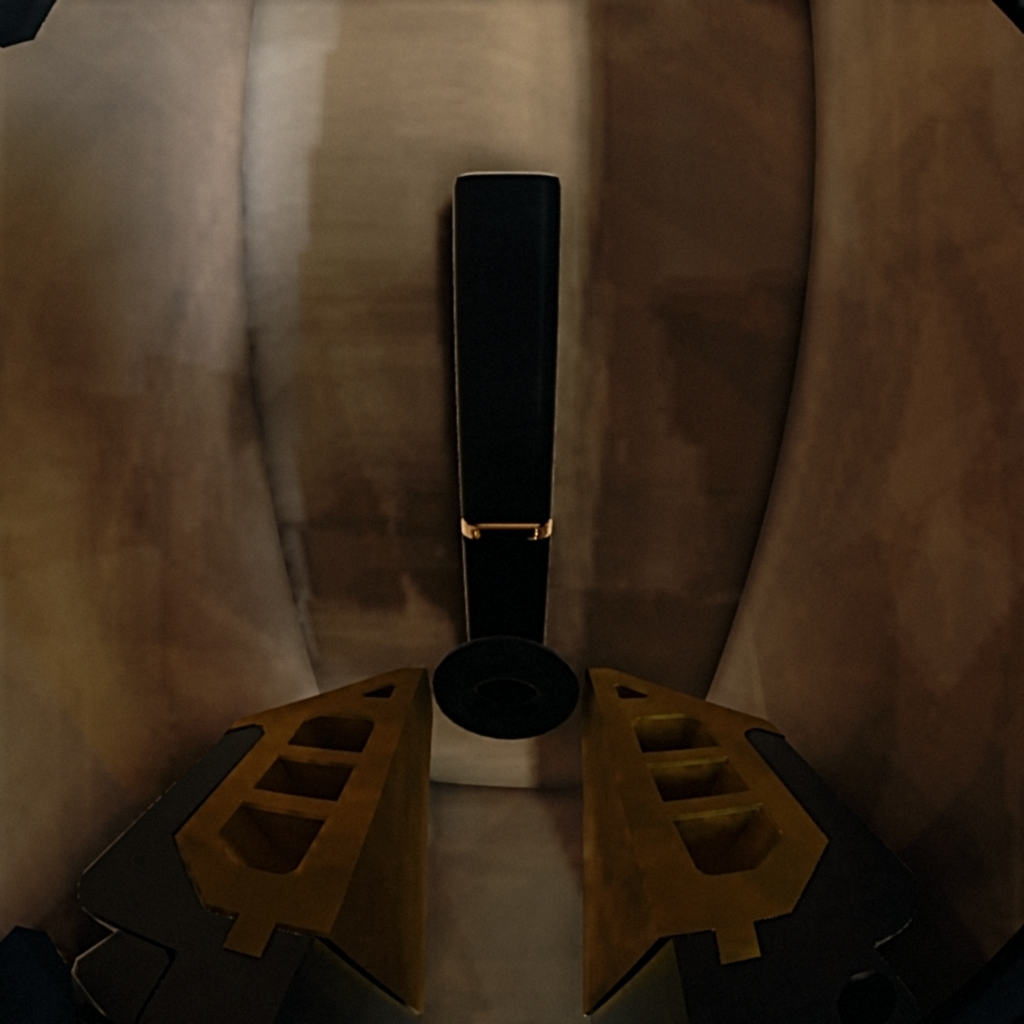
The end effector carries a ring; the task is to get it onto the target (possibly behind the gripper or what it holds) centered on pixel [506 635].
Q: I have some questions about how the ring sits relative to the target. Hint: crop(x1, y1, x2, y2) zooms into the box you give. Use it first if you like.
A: crop(350, 470, 720, 840)
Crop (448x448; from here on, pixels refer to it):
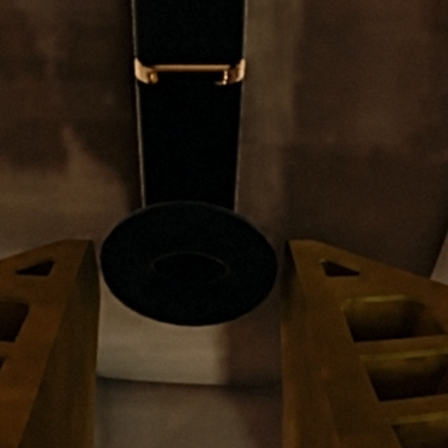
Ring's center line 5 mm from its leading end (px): (189, 278)
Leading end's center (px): (189, 252)

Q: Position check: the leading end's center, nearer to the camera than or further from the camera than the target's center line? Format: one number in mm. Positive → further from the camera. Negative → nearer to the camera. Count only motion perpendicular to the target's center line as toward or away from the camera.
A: 6.9

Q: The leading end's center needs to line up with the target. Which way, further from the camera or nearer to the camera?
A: Nearer
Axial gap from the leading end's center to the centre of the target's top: 4.3 mm

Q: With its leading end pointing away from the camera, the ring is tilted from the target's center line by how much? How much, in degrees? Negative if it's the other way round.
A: -5
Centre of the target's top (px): (189, 200)
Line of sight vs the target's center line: 42°
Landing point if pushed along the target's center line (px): (190, 233)
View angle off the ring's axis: 52°
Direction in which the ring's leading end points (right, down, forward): [0.01, -0.55, 0.84]
